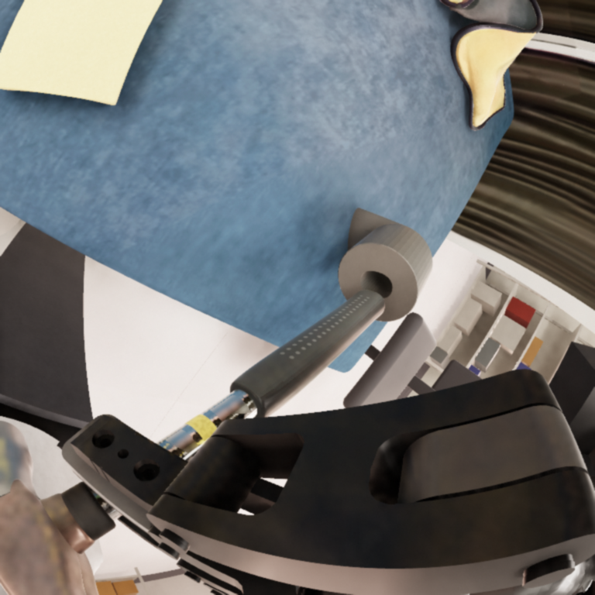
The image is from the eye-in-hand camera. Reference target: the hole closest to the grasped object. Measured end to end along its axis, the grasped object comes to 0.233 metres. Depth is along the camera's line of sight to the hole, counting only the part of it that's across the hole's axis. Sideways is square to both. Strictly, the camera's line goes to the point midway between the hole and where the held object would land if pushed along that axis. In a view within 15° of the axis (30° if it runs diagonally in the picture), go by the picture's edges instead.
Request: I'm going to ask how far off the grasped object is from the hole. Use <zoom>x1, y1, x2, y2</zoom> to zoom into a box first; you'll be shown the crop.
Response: <zoom>320, 240, 480, 400</zoom>
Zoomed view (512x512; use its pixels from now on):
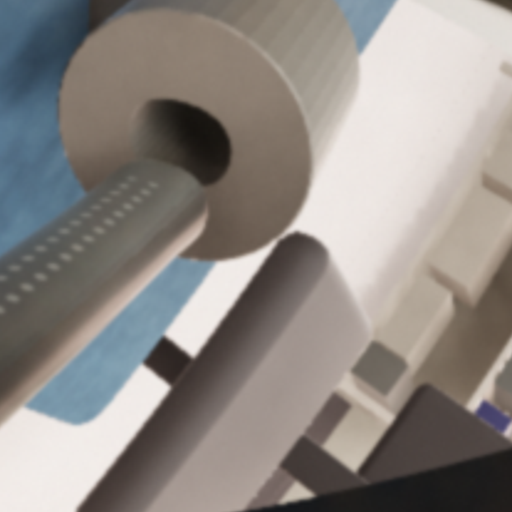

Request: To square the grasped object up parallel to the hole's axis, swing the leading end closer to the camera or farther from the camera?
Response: Closer

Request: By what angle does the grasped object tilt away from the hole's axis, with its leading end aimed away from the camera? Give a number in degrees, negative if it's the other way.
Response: 12

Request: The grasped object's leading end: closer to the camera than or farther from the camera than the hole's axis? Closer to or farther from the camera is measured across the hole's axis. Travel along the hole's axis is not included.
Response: Farther
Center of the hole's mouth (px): [179, 143]
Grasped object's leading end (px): [161, 198]
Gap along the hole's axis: 1.13 cm
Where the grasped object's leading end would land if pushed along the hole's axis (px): [180, 175]
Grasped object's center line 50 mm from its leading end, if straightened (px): [55, 329]
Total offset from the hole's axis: 0.84 cm
